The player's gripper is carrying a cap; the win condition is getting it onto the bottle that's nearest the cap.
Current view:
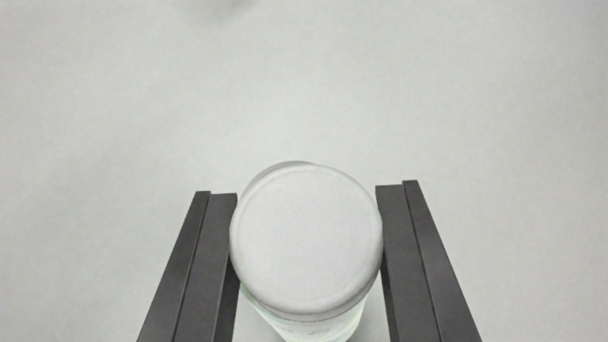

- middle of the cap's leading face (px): (308, 246)
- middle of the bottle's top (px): (294, 212)
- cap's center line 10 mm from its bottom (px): (305, 236)
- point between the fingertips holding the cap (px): (307, 211)
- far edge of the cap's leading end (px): (293, 180)
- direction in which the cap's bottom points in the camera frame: [0.07, 0.39, 0.92]
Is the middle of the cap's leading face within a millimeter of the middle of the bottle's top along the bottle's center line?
no
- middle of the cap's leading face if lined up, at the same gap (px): (292, 204)
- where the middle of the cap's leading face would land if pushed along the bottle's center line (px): (309, 252)
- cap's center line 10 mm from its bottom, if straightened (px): (306, 236)
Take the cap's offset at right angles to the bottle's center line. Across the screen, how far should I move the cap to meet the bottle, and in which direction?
1.9 mm to the left
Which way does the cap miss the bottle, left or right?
right
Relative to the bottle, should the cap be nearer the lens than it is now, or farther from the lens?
Farther
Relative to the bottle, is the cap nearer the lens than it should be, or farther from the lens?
Nearer
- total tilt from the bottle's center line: 1°
